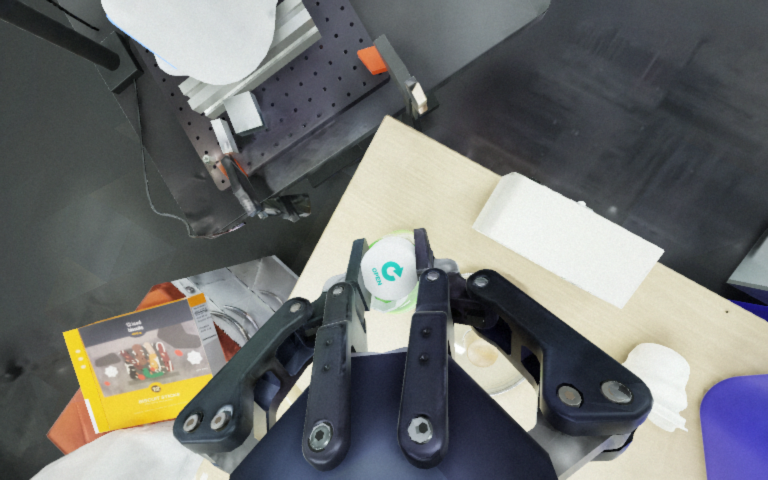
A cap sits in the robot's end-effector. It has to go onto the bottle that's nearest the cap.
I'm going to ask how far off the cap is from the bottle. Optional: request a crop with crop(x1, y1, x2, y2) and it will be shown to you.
crop(320, 170, 490, 340)
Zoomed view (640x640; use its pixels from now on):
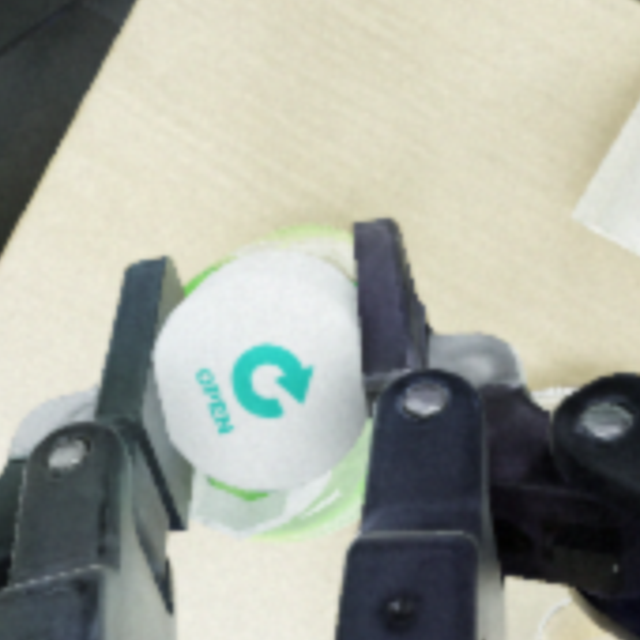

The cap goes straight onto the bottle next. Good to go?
Not yet. Swing the cap's back end 3 degrees up in the image, pivoting on its leading end. Move the cap 9.0 mm left and 25.3 mm down in the image. Then guide it straight on.
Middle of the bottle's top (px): (238, 471)
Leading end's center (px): (278, 348)
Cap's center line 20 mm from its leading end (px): (260, 382)
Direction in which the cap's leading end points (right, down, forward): [0.15, -0.14, 0.98]
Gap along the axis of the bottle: 22.2 mm
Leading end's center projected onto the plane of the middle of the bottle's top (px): (290, 327)
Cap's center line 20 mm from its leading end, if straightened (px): (263, 374)
